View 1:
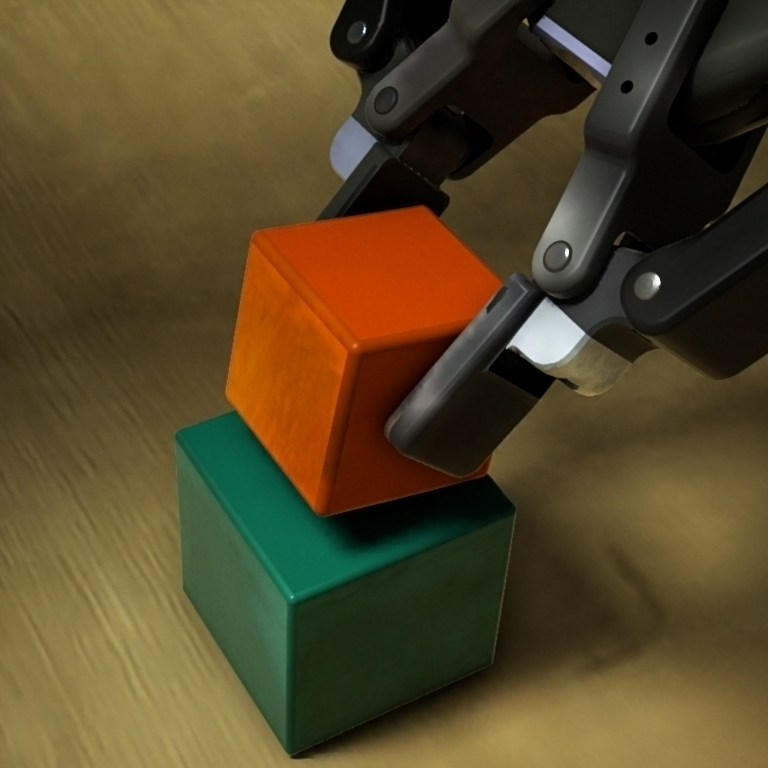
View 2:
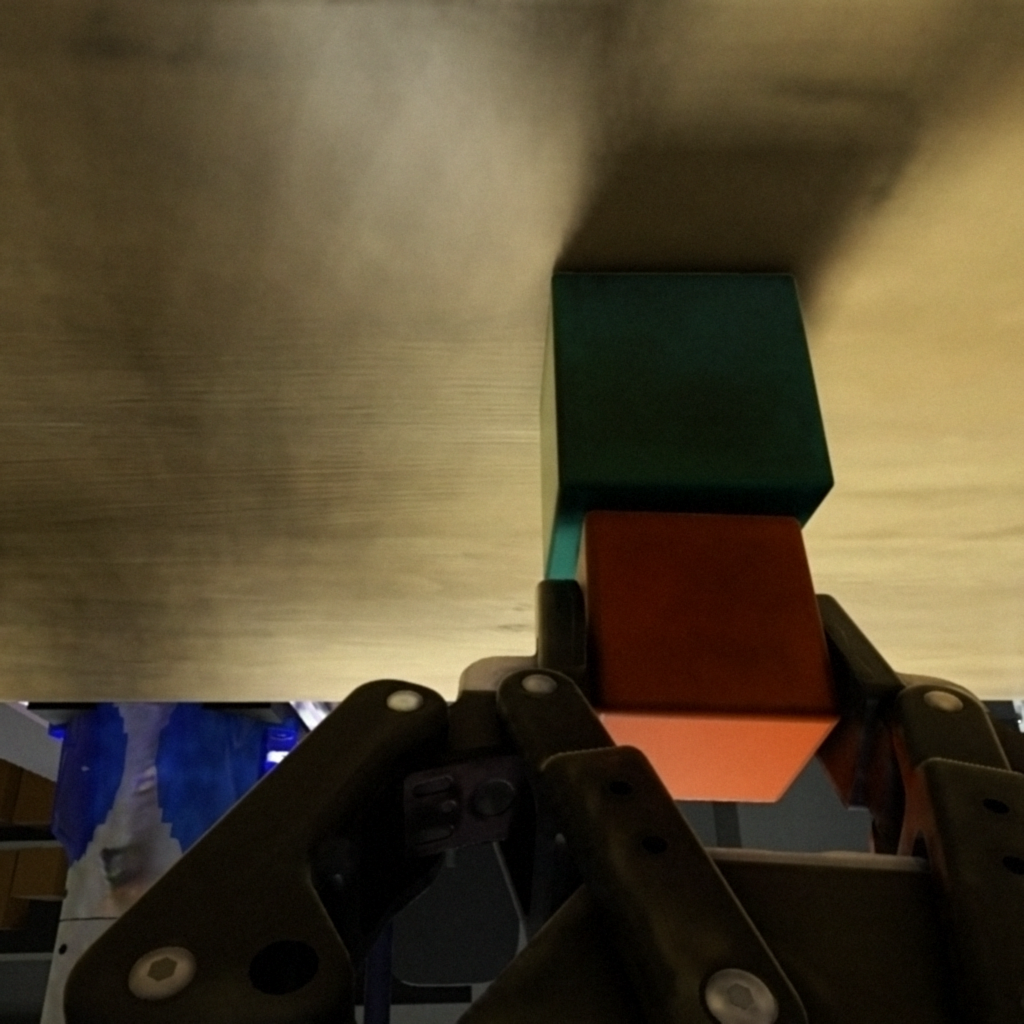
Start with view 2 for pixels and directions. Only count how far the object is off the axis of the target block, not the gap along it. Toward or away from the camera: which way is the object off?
Toward the camera

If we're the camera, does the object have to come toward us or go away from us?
away from us

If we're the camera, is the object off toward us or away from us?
toward us

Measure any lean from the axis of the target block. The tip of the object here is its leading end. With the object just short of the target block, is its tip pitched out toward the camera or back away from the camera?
Back away from the camera

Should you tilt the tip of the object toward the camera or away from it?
toward
